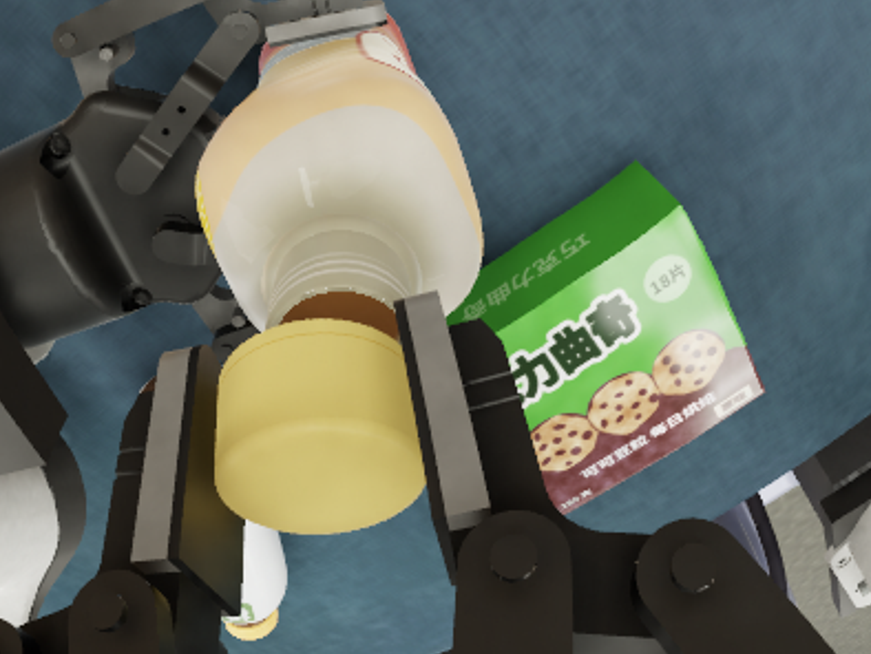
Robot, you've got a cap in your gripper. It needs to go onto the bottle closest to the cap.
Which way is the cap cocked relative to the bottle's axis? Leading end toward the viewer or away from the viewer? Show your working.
If it were straight, the cap would be seen about 38° from end-on
It's seen about 51° from end-on
Its rear end leans 51 - 38 = 13° away from the viewer, so its leading end points toward the viewer
Answer: Toward
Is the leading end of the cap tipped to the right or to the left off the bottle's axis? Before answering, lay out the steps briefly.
Leading end at (317, 386)
10 mm back along its center line: (320, 439)
If it were straight, that would be at (315, 429)
The difference has a component of 5.3 px to the right
At about 6.86 px/mm, that's 5.3 / 6.86 = 0.8 mm
Its rear end leans asin(0.8 / 10) = 5° that way, so its leading end points to the left
Answer: Left
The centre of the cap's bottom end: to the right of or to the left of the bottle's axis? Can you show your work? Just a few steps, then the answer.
Leading end at (317, 386), bottle at (340, 351)
Gap along the axis ≈ 7.4 mm
Pushed straight on, it lands at (318, 358)
Its miss has a component of 21.8 px to the left
Scale that way ≈ 6.09 px/mm
Offset = 21.8 / 6.09 = 3.6 mm
Answer: Left
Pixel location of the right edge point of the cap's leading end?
(414, 382)
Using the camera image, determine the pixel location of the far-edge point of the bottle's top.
(338, 412)
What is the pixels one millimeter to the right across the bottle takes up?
6.1
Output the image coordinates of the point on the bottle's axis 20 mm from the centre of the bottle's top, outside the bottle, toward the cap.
(340, 434)
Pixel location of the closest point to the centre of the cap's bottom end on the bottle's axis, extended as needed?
(340, 379)
